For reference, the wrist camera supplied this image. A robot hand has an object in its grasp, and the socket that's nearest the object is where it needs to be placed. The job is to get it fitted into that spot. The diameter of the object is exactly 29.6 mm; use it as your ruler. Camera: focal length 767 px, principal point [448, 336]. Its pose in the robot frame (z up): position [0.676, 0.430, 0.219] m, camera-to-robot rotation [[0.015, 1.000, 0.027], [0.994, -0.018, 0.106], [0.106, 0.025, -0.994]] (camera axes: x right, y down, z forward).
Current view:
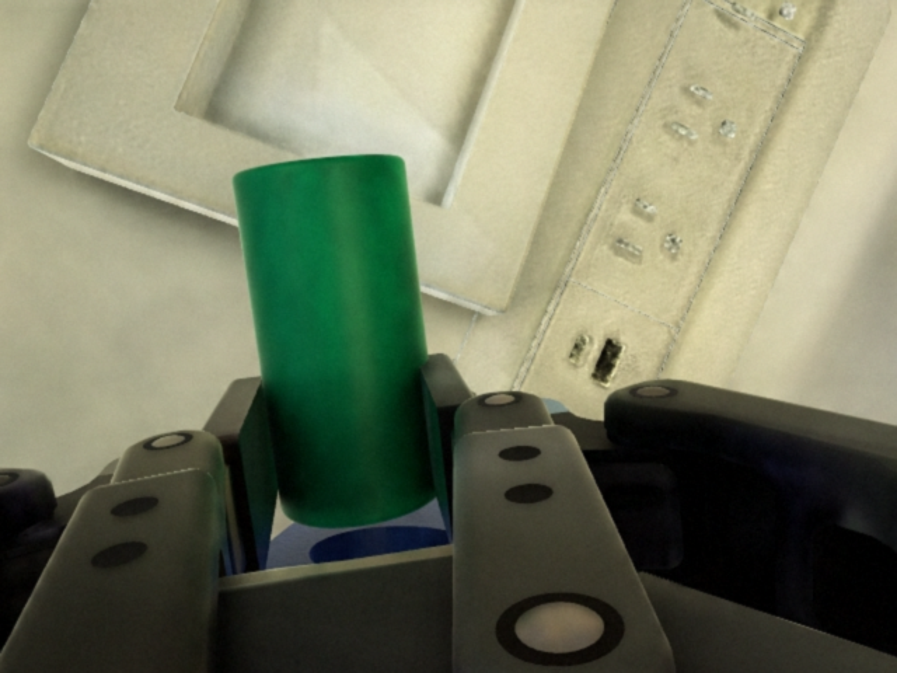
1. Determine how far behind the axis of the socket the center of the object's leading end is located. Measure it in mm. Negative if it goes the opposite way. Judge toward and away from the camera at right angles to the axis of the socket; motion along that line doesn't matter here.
-5.5

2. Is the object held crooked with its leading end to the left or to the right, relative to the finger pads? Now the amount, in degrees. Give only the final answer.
Right, 1°

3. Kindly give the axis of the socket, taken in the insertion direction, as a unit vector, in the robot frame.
[1.00, 0.00, 0.00]

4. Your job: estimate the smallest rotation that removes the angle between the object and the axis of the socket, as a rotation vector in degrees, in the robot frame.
[0, -6, -7]

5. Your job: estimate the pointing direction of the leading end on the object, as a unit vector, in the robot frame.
[0.99, 0.11, -0.11]

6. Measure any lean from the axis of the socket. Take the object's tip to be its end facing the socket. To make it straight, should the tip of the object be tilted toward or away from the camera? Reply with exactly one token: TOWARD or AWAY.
TOWARD

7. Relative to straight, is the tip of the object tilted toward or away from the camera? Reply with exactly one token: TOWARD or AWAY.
AWAY

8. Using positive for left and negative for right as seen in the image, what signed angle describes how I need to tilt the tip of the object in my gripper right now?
6°

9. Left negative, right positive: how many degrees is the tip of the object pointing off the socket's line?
6°

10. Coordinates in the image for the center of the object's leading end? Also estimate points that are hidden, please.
[363, 497]

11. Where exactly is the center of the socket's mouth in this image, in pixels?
[392, 548]

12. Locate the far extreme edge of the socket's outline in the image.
[390, 526]

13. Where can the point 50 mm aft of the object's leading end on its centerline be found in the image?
[325, 222]

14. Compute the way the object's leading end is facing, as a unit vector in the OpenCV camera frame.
[0.12, 0.98, 0.14]

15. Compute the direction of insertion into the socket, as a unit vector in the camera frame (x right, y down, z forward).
[0.01, 1.00, 0.03]

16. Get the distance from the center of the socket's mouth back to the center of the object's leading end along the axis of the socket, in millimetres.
11.2 mm

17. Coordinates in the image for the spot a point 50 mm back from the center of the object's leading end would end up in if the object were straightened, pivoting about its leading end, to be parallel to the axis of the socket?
[358, 222]
